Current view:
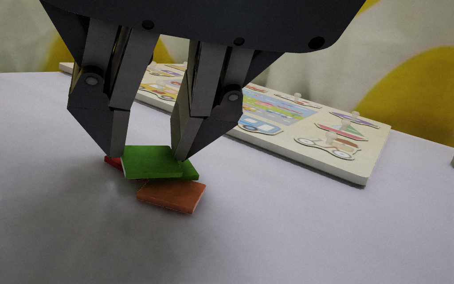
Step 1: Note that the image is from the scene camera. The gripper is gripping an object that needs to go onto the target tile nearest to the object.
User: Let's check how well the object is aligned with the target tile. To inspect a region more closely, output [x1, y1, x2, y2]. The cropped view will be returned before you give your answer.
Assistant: [80, 70, 270, 260]
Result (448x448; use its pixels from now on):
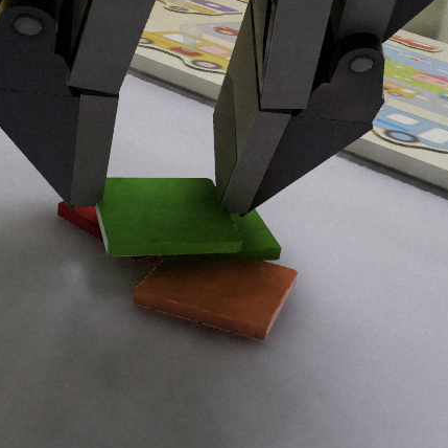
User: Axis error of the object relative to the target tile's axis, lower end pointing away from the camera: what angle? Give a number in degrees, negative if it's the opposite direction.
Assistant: 6
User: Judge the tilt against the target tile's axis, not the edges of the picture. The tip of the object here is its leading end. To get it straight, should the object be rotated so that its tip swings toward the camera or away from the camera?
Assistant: Toward the camera
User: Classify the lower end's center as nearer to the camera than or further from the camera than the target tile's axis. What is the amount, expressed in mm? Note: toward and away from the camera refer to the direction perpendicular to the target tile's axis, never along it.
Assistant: 9 mm nearer
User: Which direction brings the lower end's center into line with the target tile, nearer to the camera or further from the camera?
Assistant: further
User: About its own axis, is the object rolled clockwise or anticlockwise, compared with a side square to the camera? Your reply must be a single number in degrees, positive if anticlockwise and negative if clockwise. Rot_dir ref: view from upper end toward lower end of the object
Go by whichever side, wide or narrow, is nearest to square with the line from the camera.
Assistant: 15
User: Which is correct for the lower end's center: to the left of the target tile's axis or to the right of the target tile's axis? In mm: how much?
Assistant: 9 mm left
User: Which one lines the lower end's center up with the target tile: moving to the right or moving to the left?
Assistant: right
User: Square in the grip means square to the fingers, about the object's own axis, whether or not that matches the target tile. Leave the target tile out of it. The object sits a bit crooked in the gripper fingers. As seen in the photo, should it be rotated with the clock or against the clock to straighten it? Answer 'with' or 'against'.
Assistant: with
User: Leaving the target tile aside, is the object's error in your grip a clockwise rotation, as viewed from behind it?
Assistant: No
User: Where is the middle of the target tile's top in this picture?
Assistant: x=209, y=220
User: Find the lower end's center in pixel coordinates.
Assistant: x=163, y=220
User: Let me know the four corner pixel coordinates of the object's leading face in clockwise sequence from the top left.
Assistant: x=90, y=189, x=209, y=189, x=241, y=253, x=107, y=257
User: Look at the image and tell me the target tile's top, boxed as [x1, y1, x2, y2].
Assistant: [139, 193, 283, 248]
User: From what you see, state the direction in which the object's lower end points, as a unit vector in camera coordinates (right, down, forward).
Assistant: [-0.21, 0.88, 0.42]
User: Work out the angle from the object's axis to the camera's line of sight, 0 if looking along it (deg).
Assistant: 59
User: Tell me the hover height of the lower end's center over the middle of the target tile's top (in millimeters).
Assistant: 3
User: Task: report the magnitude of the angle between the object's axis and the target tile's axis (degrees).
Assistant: 6
